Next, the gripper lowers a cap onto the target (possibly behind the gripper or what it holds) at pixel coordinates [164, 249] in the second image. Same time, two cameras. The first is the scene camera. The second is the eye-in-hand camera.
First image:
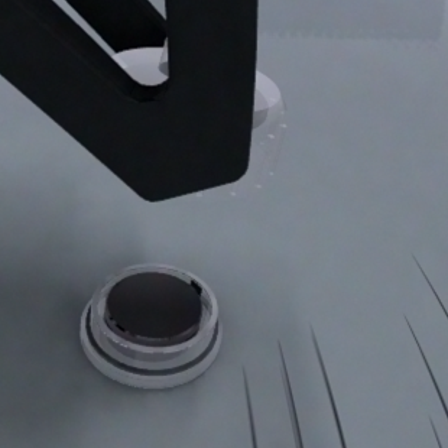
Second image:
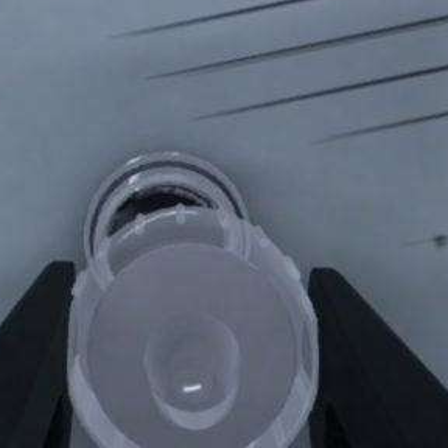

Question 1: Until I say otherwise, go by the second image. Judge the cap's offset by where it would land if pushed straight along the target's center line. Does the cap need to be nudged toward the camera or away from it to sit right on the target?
Away from it
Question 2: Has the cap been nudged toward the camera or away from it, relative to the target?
Toward it
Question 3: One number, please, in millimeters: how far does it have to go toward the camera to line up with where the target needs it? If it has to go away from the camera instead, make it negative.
-1.5 mm
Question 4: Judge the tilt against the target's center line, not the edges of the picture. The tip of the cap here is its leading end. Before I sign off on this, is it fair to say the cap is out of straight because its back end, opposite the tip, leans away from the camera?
No
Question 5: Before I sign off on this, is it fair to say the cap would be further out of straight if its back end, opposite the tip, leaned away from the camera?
No
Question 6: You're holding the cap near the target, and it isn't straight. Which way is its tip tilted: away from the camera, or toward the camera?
away
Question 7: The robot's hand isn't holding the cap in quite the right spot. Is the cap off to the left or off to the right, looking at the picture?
It's off to the right.
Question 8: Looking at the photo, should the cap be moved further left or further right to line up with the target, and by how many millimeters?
Further left, 2.5 mm
